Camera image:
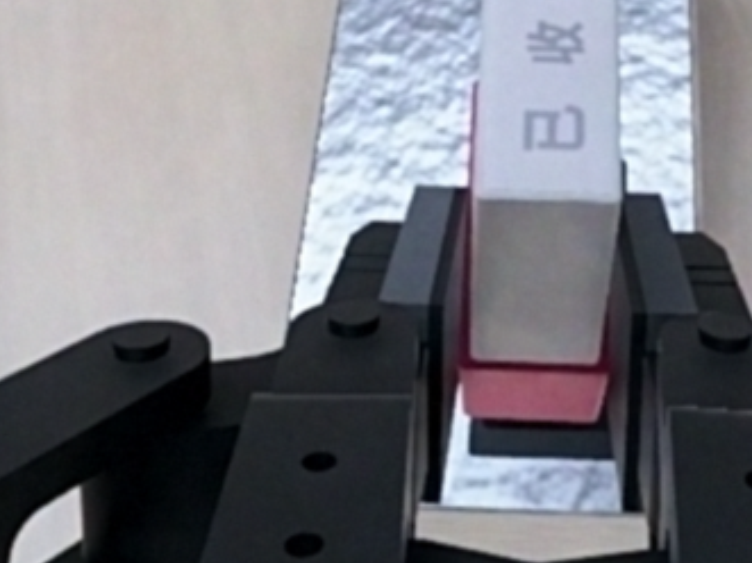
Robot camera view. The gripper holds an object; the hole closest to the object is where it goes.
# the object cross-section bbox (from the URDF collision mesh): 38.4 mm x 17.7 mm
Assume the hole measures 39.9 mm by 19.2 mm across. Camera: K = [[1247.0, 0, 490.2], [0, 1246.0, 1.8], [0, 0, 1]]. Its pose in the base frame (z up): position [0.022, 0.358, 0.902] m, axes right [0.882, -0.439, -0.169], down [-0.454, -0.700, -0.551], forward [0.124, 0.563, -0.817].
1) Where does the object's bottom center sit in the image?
x=532, y=278
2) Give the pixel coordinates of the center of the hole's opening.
x=551, y=299
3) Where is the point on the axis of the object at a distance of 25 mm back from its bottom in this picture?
x=537, y=206
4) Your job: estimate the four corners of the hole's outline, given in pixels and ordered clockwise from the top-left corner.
x=498, y=182, x=615, y=181, x=611, y=431, x=481, y=428
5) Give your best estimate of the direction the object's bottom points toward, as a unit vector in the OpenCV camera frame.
[0.00, 0.54, 0.84]
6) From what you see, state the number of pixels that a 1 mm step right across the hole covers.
6.4
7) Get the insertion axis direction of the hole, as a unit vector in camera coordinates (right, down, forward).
[0.17, 0.55, 0.82]
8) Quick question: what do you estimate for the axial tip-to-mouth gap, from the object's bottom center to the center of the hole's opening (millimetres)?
21.7
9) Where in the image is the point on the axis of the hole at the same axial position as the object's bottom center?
x=531, y=244
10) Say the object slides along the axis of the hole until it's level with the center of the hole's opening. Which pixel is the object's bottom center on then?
x=552, y=331
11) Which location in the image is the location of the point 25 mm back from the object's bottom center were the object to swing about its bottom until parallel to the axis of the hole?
x=503, y=203
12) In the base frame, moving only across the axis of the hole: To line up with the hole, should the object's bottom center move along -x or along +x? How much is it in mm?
2.2 mm +x
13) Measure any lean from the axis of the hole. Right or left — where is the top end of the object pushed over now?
It is pushed over to the right.
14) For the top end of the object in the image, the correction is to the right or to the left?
left
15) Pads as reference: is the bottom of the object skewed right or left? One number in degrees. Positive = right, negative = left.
-1
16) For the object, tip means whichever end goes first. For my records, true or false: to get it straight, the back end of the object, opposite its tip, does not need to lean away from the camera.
False
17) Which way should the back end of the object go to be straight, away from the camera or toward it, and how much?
Away from the camera, 4 degrees.
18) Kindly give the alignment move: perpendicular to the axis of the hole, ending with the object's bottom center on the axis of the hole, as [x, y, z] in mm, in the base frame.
[2.2, 4.6, 0.0]
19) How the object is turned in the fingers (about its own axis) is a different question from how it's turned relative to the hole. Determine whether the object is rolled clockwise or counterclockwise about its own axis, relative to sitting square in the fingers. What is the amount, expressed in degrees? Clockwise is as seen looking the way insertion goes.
0°
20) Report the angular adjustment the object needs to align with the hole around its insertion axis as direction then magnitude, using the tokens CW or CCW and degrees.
CW 2
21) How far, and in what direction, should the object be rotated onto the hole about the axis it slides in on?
2 degrees clockwise
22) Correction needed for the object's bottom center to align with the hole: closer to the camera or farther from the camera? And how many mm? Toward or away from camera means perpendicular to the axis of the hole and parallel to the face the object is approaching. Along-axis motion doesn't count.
4.9 mm farther
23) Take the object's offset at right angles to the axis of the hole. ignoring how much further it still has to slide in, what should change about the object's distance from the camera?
make it farther
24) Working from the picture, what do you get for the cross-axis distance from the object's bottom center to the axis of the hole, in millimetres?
5.1
